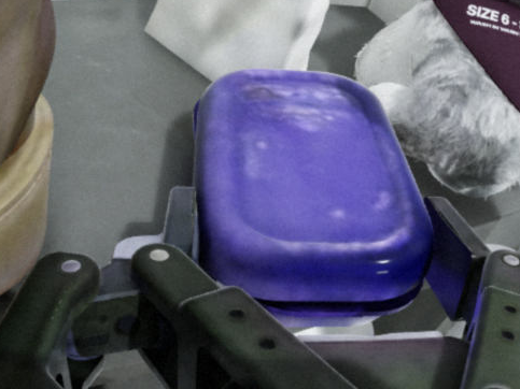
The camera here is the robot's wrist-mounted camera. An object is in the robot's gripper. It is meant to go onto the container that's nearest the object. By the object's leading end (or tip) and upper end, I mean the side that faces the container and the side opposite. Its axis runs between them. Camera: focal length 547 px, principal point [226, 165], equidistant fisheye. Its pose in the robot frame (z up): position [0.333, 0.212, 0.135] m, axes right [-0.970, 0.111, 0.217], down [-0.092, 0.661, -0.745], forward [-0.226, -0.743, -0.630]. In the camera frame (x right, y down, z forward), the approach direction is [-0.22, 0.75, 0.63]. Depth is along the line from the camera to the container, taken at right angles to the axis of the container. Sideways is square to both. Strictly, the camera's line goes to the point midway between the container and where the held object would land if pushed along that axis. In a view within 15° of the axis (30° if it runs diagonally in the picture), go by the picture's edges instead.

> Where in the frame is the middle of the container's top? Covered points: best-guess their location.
[302, 180]
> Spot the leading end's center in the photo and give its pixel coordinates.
[303, 169]
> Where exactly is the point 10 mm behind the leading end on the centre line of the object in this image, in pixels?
[307, 145]
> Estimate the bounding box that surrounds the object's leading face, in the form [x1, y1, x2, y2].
[190, 85, 429, 301]
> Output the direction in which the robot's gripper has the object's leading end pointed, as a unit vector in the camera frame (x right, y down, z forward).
[-0.06, 0.78, 0.62]
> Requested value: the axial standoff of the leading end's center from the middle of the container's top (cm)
0.77 cm
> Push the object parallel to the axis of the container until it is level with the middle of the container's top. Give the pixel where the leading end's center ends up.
[296, 186]
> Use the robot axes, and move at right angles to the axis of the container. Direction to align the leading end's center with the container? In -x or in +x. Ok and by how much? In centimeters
-x, 0.30 cm
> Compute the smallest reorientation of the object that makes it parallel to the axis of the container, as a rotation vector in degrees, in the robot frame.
[-3, -9, 0]
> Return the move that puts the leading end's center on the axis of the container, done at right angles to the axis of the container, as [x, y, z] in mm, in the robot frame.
[-3.0, -3.5, 0.0]
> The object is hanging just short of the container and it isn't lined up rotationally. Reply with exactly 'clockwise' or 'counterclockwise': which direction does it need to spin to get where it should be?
counterclockwise
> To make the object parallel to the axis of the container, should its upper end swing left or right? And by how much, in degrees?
Right, 9°
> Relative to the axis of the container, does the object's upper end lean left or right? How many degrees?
Left, 9°
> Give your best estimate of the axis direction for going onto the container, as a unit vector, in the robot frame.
[0.00, 0.00, -1.00]
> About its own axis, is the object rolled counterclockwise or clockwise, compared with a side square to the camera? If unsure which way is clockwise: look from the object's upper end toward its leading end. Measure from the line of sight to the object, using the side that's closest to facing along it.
Counterclockwise
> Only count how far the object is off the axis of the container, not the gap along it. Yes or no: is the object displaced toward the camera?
Yes
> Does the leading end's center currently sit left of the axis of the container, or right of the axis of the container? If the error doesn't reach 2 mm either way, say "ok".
ok
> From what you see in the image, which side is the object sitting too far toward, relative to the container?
The left
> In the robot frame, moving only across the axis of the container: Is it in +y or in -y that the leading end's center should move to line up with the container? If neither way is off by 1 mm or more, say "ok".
-y
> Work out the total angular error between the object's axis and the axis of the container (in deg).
10°
